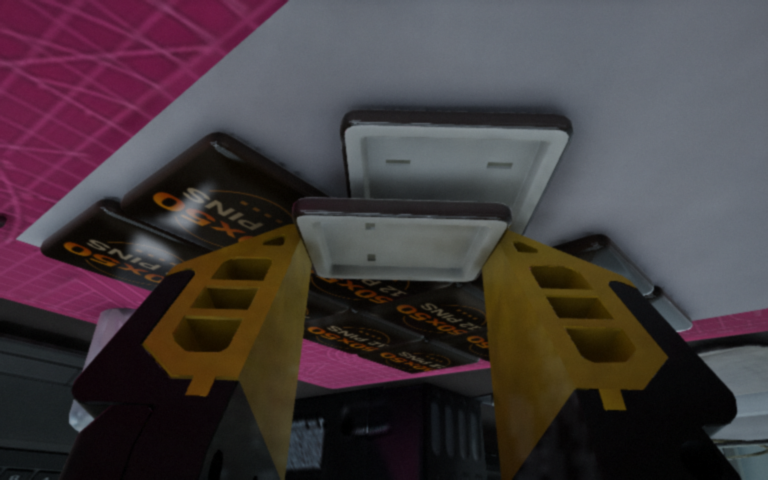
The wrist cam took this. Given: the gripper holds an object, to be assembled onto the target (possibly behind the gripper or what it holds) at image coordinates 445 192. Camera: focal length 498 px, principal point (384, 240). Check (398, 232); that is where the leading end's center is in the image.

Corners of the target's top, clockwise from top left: (337, 121), (582, 127), (522, 242), (351, 237)
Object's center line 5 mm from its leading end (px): (398, 249)
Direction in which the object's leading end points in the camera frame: [0.02, -0.93, 0.36]
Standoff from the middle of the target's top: 5 mm
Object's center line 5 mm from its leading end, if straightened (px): (398, 248)
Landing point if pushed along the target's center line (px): (399, 218)
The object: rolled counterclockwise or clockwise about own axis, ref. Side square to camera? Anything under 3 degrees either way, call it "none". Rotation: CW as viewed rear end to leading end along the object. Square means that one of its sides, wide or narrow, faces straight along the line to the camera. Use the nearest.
none
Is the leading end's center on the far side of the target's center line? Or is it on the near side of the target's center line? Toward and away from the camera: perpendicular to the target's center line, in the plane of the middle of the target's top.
Far side
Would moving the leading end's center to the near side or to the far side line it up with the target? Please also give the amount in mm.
Near side, 12 mm
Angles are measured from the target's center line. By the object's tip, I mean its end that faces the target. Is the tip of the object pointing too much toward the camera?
Yes
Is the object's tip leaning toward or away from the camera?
It's leaning toward the camera.
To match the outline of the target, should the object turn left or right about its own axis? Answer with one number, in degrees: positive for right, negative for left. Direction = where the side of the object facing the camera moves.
-1
